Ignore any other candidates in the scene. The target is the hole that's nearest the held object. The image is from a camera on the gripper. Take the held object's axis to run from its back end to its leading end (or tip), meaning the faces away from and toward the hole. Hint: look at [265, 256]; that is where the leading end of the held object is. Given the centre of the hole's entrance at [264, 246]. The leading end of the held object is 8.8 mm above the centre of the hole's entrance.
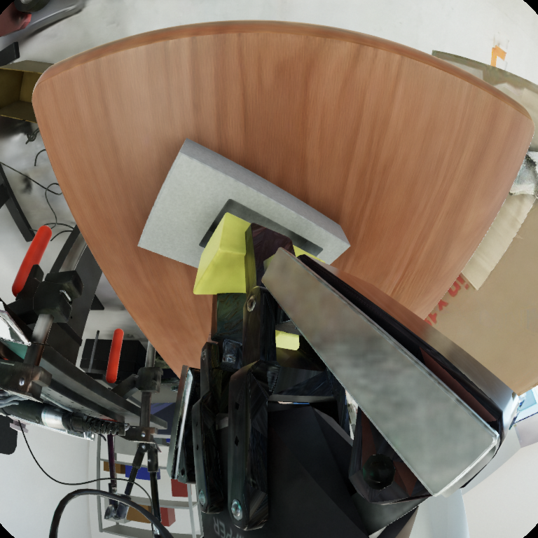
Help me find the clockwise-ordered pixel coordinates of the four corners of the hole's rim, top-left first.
[229, 198], [325, 248], [289, 281], [198, 245]
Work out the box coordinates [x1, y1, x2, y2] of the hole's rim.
[198, 198, 325, 281]
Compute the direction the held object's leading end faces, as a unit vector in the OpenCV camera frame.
[-0.04, -0.70, 0.71]
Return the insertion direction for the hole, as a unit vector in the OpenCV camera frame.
[-0.13, -0.73, 0.67]
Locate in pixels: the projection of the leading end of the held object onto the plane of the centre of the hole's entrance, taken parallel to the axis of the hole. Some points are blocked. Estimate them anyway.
[263, 245]
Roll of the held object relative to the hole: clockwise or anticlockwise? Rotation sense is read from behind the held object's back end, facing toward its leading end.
anticlockwise
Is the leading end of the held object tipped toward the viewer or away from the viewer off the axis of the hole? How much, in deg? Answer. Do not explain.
away, 3 deg
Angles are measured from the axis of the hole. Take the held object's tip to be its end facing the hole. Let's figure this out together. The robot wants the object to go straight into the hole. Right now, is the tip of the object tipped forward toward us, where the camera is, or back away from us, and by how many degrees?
Back away from us, 3 degrees.
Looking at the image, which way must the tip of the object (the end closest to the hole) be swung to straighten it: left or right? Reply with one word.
left
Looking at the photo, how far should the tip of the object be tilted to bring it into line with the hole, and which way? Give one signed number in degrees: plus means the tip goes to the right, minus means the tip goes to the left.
-5°
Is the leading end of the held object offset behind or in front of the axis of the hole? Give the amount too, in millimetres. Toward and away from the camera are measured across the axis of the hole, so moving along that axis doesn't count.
in front, 1 mm
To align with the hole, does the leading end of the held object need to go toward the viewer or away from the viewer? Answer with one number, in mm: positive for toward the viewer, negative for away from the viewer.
-1
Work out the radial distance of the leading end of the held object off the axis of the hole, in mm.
1 mm
